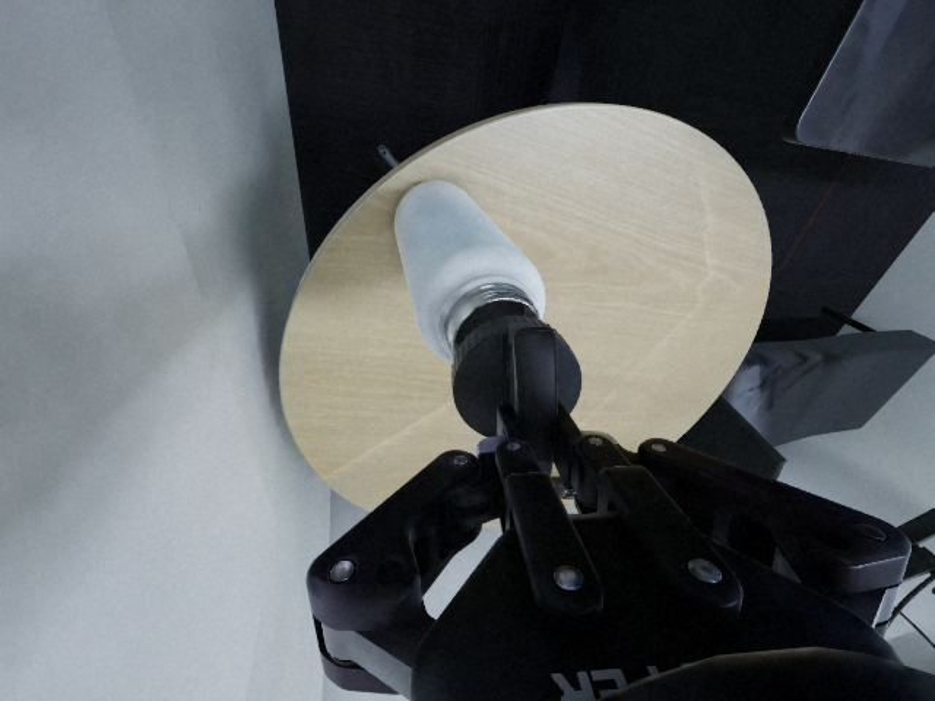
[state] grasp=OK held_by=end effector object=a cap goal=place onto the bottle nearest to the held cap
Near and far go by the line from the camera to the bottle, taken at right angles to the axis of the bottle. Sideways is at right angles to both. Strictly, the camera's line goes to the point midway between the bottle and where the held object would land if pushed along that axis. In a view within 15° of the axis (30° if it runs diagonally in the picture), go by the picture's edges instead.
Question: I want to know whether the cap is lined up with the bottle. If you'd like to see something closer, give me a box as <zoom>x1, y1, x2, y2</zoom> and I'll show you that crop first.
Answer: <zoom>370, 200, 680, 510</zoom>
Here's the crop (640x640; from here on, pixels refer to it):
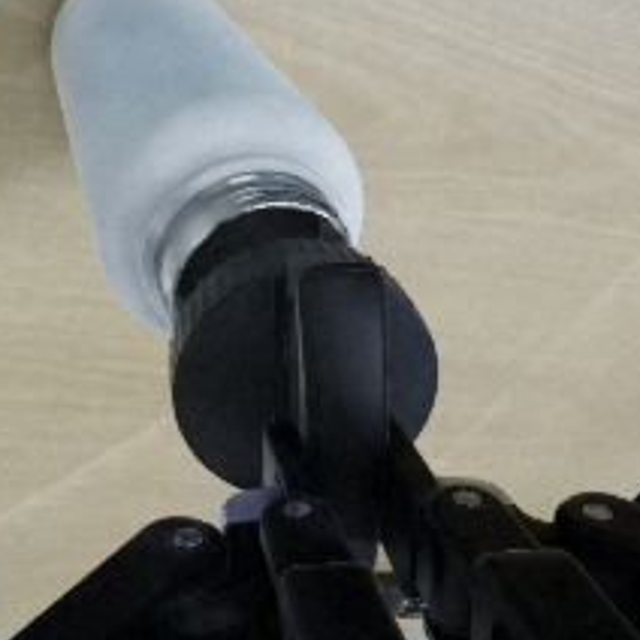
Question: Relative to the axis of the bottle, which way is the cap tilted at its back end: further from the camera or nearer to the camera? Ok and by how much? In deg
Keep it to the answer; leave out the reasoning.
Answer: 15° nearer
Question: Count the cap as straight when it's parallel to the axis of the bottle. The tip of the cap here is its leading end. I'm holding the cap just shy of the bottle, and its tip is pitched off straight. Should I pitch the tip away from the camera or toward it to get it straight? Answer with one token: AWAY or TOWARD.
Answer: TOWARD
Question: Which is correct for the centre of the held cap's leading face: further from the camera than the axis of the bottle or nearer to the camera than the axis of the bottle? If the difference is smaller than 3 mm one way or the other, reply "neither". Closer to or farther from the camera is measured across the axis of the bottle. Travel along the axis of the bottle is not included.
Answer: further
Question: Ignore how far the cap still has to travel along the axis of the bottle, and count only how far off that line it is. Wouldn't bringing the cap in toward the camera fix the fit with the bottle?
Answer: Yes
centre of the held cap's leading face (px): (292, 354)
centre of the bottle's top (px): (265, 290)
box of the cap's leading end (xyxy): [169, 237, 416, 457]
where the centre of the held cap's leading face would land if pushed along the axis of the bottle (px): (271, 312)
